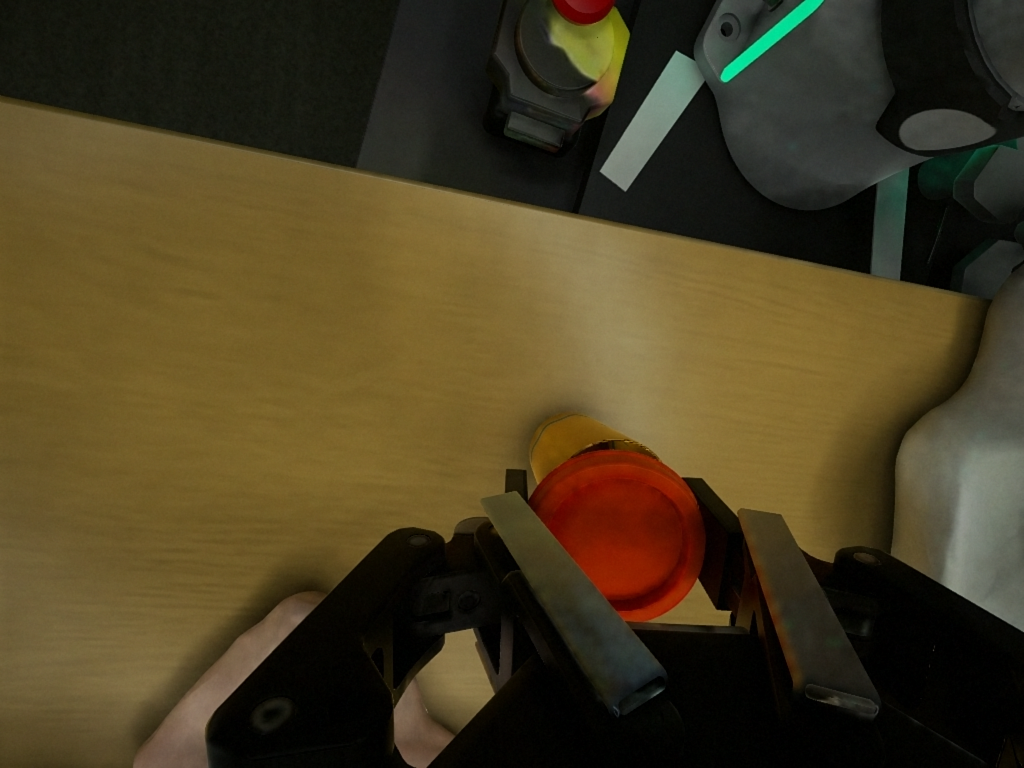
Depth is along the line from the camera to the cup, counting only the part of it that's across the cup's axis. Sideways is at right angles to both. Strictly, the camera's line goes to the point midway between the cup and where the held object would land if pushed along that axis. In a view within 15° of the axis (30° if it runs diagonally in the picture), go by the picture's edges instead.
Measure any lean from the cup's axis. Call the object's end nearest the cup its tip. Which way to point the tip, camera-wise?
Toward the camera.
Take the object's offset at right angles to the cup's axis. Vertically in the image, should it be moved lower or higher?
Higher
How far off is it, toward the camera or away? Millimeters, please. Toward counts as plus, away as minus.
+8 mm
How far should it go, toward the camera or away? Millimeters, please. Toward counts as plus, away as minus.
-8 mm
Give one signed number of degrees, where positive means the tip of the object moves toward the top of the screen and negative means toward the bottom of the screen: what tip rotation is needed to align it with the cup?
-10
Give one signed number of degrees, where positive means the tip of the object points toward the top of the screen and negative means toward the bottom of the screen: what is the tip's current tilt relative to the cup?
10
